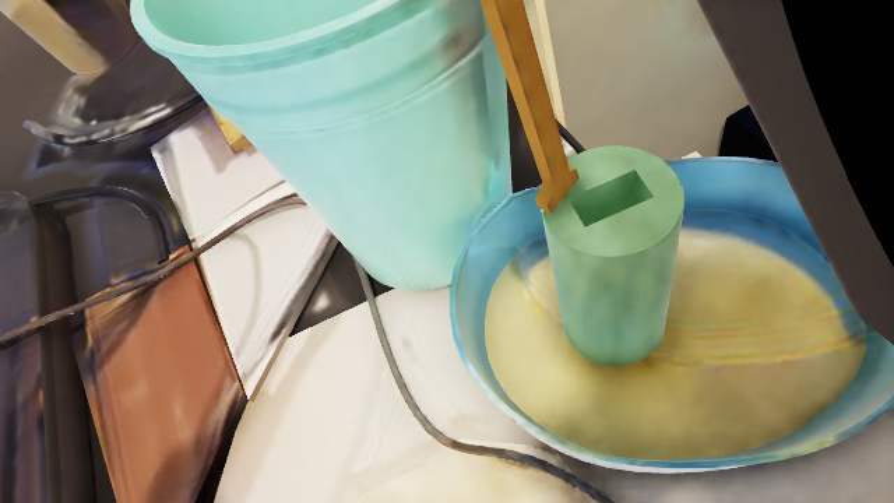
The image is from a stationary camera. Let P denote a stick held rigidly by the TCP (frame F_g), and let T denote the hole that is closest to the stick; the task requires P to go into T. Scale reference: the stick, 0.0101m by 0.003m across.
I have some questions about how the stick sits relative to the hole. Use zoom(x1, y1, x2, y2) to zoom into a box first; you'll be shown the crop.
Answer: zoom(430, 0, 750, 320)
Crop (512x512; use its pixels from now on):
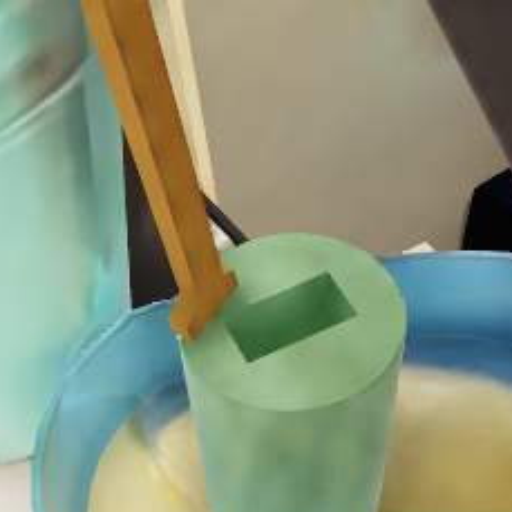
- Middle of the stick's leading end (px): (206, 309)
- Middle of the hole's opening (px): (288, 316)
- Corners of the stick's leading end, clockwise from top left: (219, 276), (239, 284), (192, 343), (173, 334)
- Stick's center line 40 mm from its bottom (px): (125, 56)
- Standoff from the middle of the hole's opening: 3 mm
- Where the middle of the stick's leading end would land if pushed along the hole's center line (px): (208, 321)
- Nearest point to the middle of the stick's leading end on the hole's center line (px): (288, 304)
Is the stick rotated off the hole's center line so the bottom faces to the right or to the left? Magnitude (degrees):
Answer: Right, 6°
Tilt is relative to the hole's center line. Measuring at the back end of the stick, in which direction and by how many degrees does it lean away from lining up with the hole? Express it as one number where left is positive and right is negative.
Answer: +6°
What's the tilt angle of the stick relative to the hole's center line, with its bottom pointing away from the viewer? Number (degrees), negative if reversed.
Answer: 0
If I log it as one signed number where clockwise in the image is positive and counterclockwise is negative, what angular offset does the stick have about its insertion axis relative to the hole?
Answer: -29°
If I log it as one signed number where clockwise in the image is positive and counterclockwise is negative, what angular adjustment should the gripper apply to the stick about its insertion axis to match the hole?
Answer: 29°
